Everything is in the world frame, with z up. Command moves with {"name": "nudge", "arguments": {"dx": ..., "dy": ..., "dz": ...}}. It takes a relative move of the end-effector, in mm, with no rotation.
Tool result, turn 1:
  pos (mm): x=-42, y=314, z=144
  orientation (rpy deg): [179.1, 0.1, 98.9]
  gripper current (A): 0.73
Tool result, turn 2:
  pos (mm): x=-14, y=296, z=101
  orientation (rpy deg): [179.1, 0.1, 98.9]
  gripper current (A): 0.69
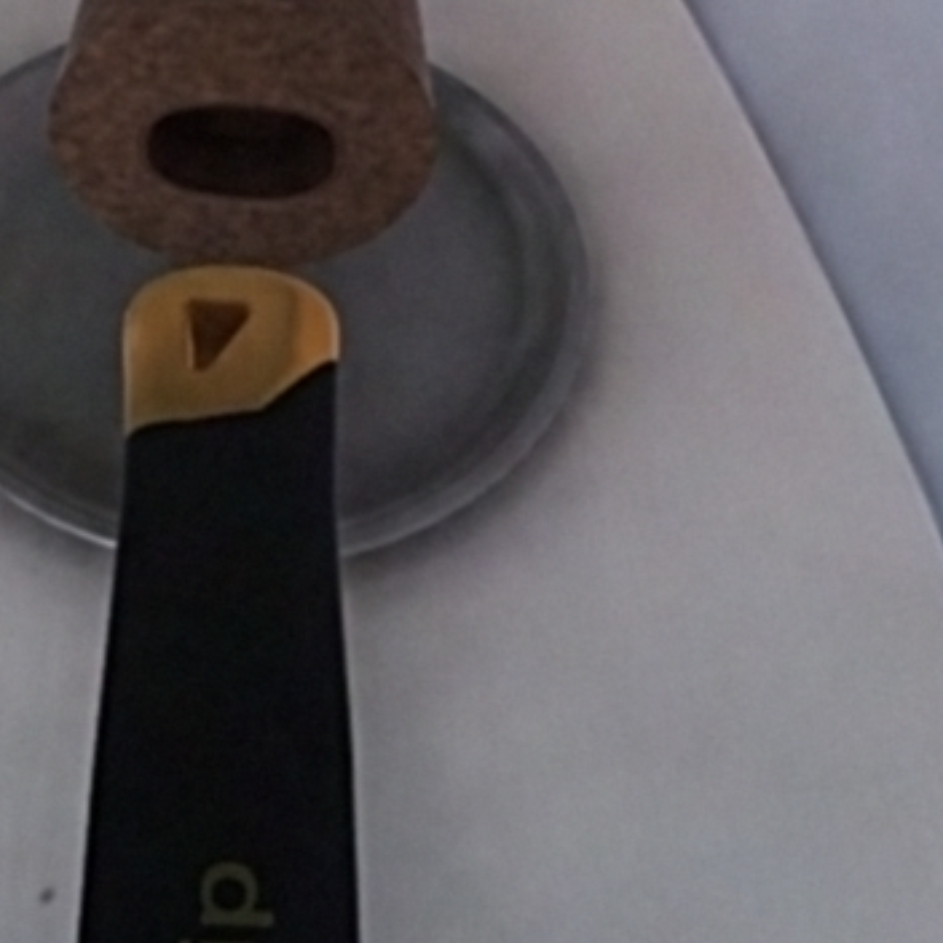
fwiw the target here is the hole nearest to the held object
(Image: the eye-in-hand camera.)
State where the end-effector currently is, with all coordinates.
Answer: x=-14, y=296, z=101
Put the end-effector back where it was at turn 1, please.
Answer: {"name": "nudge", "arguments": {"dx": -28, "dy": 18, "dz": 43}}
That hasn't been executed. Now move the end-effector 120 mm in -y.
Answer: {"name": "nudge", "arguments": {"dx": 0, "dy": -120, "dz": 0}}
